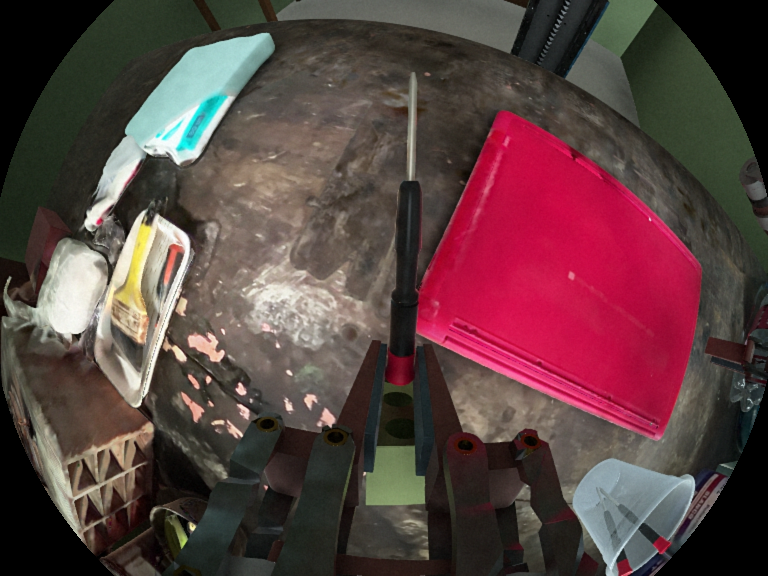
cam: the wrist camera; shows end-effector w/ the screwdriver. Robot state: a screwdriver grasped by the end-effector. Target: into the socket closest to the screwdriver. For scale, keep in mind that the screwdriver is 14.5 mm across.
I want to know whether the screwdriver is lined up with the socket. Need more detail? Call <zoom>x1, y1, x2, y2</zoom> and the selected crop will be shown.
<zoom>300, 260, 500, 460</zoom>
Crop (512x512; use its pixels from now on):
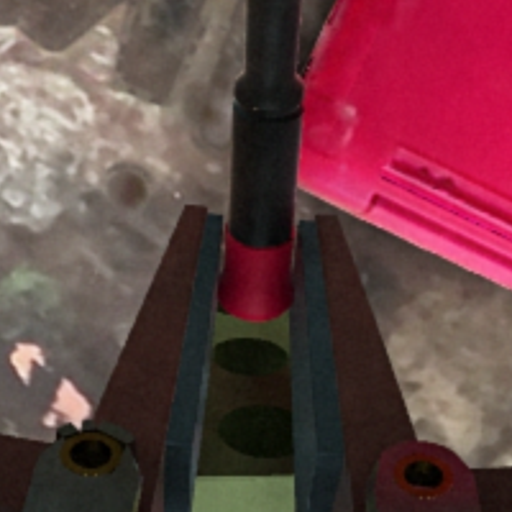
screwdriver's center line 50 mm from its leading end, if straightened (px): x=274, y=17
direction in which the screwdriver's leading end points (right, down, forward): [-0.02, 0.91, 0.42]
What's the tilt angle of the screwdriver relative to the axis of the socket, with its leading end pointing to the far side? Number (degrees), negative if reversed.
18
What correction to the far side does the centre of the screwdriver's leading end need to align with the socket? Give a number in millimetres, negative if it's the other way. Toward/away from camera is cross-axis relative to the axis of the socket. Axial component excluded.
7.7
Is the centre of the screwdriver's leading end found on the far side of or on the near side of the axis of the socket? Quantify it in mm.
near side, 7.7 mm
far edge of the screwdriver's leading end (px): x=257, y=270
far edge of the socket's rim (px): x=251, y=337
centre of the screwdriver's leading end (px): x=255, y=295
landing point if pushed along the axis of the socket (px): x=248, y=375
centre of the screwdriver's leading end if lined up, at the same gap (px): x=255, y=279
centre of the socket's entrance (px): x=249, y=355
